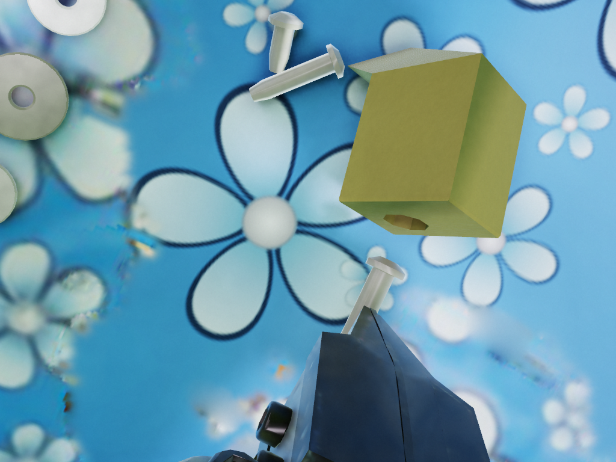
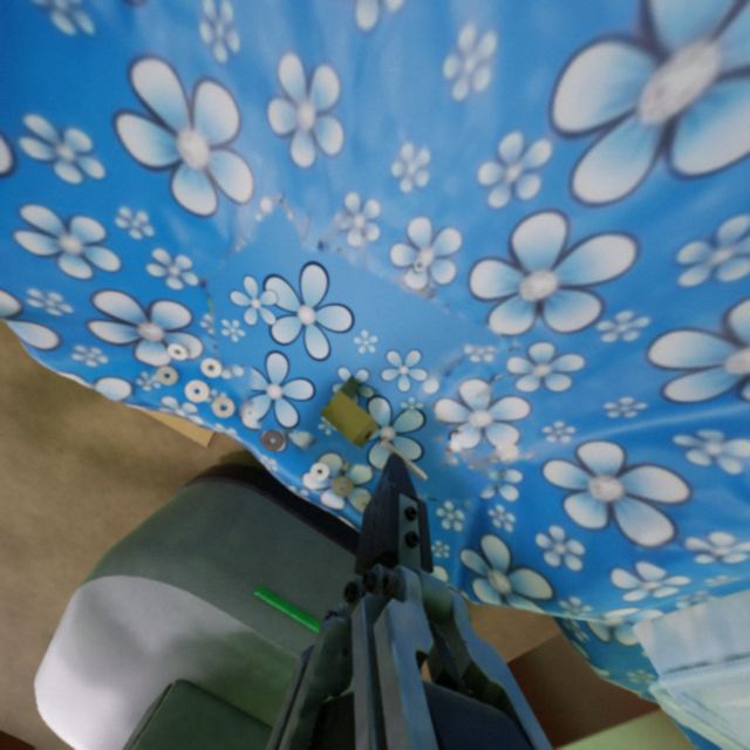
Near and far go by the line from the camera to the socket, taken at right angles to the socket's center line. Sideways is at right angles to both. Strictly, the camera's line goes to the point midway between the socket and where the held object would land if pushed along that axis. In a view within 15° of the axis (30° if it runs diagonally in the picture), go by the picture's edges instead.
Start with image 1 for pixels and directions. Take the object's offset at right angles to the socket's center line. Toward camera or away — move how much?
3.4 mm toward the camera.

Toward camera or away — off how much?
3.4 mm away from the camera.

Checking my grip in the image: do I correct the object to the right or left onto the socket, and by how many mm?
Right, 1.4 mm

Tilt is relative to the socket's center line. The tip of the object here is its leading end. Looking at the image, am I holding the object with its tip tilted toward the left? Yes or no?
No

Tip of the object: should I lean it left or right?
Left.

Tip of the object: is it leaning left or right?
Right.

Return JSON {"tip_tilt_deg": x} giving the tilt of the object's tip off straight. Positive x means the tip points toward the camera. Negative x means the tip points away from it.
{"tip_tilt_deg": 10}
